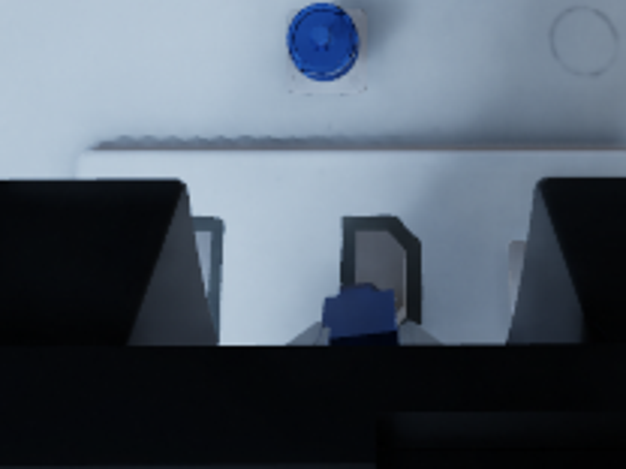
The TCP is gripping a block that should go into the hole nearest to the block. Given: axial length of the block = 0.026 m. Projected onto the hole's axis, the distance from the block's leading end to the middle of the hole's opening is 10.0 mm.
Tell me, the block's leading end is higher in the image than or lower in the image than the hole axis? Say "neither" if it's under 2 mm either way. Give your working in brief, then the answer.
Leading end at (365, 331), hole at (380, 284)
Gap along the axis ≈ 10.0 mm
Pushed straight in, it lands at (364, 320)
Its miss has a component of 36.8 px down in the image
Scale that way ≈ 5.86 px/mm
Offset = 36.8 / 5.86 = 6.3 mm
=> Lower
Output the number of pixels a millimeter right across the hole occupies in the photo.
5.1
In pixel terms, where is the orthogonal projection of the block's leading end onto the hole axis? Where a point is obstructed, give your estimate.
(382, 292)
